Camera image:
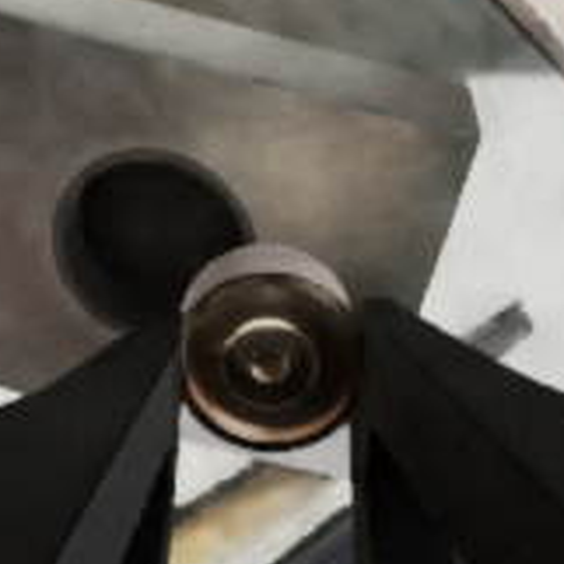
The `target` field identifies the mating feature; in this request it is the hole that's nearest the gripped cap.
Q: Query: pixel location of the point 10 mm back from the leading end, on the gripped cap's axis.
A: (266, 367)

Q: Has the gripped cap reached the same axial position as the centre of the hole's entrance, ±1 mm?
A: no

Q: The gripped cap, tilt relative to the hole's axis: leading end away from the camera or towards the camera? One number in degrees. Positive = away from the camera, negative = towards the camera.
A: 12

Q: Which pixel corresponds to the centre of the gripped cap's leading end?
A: (266, 329)

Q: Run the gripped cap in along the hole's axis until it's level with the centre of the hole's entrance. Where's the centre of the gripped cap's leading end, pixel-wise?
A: (278, 259)

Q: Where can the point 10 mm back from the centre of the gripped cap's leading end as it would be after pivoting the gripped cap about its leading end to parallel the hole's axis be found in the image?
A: (257, 383)

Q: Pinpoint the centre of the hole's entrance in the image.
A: (152, 251)

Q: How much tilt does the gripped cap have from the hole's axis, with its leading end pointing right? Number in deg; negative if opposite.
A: -2
